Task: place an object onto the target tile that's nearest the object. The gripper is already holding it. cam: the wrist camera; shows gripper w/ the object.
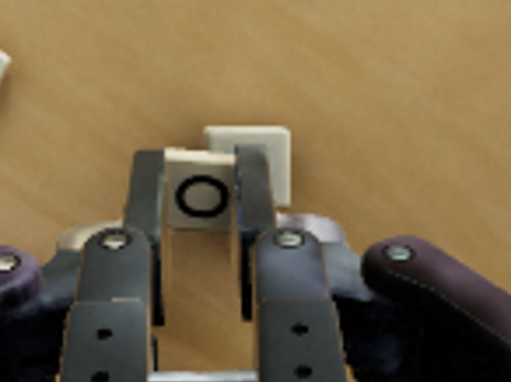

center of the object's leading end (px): (202, 187)
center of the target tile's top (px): (249, 170)
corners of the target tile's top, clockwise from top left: (207, 129), (290, 129), (289, 209), (209, 209)
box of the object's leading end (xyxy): [156, 146, 249, 227]
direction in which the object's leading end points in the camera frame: [0.02, -0.53, 0.85]
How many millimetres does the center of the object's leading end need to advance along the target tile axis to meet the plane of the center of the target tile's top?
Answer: Can't tell exactly from nearly end-on: about 0 to 12 mm. A look from the side would settle it.
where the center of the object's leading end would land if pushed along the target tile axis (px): (204, 180)
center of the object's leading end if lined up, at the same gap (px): (248, 177)
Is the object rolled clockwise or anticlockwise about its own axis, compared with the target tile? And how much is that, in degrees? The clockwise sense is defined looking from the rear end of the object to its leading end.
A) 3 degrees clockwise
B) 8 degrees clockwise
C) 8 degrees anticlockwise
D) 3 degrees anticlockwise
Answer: B
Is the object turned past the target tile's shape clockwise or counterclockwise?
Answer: clockwise
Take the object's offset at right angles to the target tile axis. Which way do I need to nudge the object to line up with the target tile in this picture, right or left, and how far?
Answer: Right, 10 mm
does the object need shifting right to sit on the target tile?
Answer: yes
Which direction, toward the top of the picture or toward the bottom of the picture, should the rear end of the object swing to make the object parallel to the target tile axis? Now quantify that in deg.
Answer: Unclear from this view: probably between 50 degrees up and 3 degrees up. A closer look or another angle would help.
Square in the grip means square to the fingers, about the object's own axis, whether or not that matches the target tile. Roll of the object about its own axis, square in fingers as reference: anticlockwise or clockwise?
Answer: clockwise
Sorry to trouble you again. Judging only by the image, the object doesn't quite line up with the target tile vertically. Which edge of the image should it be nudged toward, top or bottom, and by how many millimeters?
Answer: Top, 3 mm
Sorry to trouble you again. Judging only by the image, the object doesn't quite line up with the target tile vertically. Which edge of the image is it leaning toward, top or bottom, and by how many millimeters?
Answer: Bottom, 3 mm
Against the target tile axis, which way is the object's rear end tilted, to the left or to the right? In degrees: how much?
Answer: Hard to tell from this view: somewhere between 14 degrees left and 32 degrees right. A closer look or another angle would help.
